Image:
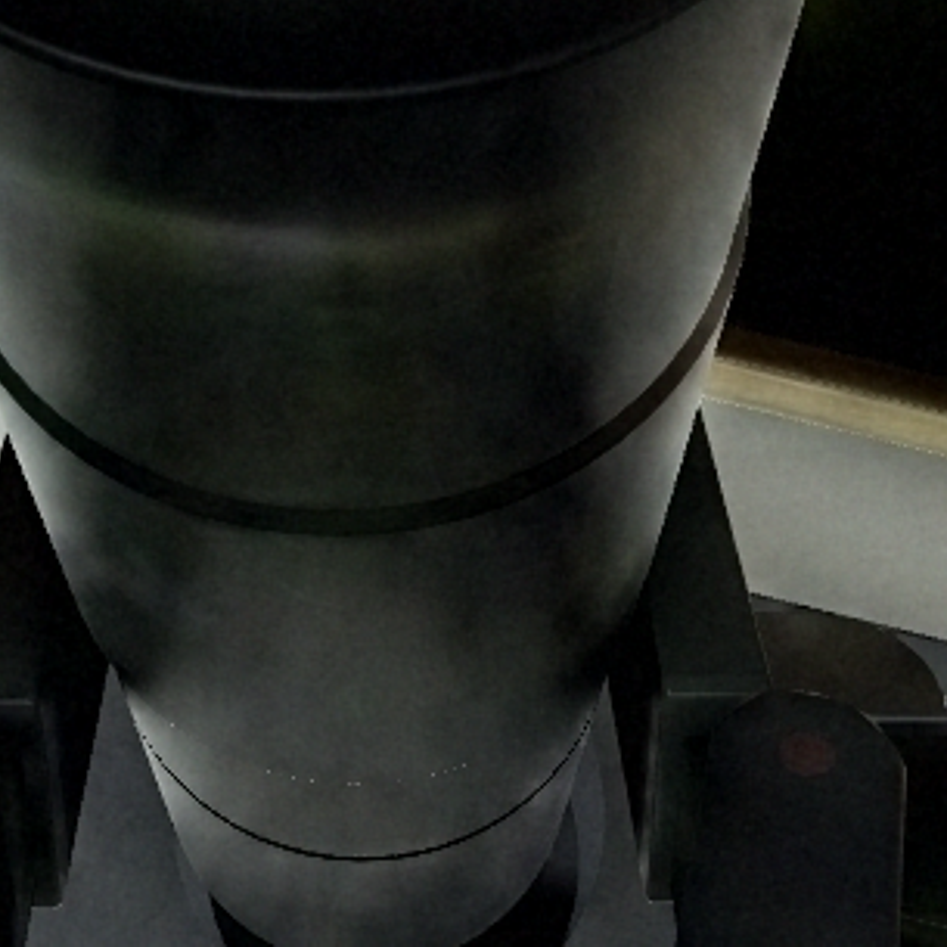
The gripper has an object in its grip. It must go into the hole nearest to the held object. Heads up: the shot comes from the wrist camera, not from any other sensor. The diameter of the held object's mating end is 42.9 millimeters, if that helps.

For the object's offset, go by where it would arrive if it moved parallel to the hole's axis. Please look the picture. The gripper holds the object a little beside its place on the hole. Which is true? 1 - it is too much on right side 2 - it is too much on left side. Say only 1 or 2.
2
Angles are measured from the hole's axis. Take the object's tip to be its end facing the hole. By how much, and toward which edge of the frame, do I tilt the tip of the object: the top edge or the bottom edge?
5.5° toward the top edge
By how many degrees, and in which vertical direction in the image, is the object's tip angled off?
5.5° down
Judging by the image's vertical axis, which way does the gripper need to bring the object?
Down
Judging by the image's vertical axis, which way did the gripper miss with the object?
Up
